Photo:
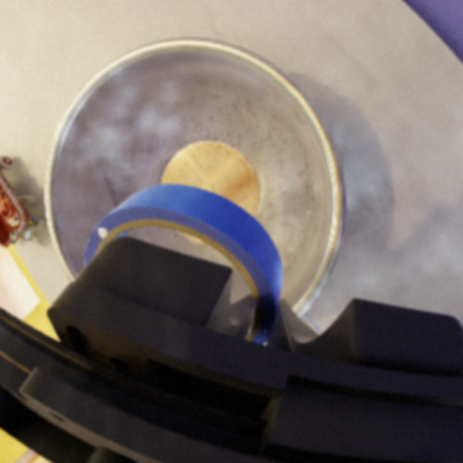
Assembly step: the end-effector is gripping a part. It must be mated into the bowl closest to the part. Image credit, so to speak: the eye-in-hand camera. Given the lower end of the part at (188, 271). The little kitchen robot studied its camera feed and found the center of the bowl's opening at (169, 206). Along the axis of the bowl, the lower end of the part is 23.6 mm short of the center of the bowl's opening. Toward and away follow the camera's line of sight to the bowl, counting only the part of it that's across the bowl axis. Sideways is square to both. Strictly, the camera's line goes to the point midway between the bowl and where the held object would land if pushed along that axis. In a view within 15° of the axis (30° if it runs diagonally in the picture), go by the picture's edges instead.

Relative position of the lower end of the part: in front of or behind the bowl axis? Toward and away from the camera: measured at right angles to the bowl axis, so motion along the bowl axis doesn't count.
In front
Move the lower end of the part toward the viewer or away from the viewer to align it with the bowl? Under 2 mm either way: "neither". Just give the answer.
Away
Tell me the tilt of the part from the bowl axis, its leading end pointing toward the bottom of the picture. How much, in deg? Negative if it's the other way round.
-15
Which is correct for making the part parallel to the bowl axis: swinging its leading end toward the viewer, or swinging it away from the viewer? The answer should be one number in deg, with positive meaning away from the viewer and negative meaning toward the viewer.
9
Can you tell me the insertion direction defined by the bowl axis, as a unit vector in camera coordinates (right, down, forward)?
[0.33, -0.04, 0.94]
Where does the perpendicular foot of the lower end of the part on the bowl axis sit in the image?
(150, 212)
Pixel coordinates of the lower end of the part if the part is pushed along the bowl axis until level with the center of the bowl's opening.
(203, 258)
